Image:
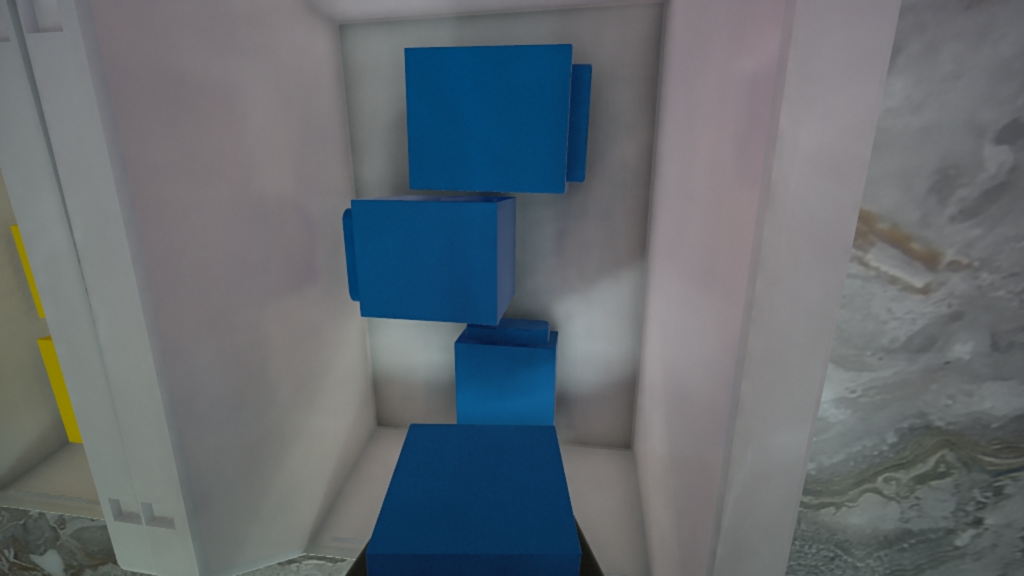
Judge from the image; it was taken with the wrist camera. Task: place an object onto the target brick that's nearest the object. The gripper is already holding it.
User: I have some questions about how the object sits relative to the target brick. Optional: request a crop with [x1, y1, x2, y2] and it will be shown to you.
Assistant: [230, 156, 650, 576]
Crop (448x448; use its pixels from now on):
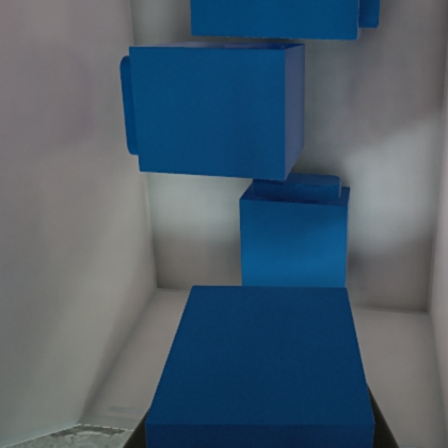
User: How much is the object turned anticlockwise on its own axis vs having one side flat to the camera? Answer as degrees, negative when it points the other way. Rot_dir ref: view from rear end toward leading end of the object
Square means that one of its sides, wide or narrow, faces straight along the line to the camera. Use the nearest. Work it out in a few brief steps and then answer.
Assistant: Across its leading end, its midline runs from (195, 361) to (341, 362)
Square to the camera, that would run from (195, 359) to (341, 364)
So it's rolled about 2° anticlockwise
Final answer: 2
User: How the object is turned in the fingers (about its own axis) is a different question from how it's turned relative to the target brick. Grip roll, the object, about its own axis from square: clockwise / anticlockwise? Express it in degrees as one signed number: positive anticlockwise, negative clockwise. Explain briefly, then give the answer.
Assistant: Across its leading end, its midline runs from (195, 361) to (341, 362)
Square in the fingers, that would run from (195, 362) to (341, 360)
So it's rolled about 2° clockwise
Final answer: -2
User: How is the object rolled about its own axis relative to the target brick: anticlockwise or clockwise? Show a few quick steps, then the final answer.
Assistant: Across its leading end, its midline runs from (195, 361) to (341, 362)
Matched to the target brick, that would run from (195, 363) to (341, 360)
So it's rolled about 2° clockwise
Final answer: clockwise
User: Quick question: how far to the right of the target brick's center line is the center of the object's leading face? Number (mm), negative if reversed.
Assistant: 2.3
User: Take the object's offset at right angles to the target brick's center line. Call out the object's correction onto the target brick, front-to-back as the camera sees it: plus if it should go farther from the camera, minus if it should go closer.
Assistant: -2.1 mm
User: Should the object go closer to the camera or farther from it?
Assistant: Closer
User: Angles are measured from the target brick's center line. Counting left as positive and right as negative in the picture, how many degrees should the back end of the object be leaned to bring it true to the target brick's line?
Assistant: 11°
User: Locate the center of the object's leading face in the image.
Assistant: (268, 361)
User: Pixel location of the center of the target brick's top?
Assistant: (292, 262)
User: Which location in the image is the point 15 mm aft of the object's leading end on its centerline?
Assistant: (265, 423)
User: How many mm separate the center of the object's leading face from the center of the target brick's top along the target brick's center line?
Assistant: 37.7 mm
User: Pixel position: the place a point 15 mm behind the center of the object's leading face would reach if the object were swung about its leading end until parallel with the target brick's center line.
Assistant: (250, 419)
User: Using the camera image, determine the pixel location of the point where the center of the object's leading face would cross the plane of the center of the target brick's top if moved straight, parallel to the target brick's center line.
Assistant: (297, 270)
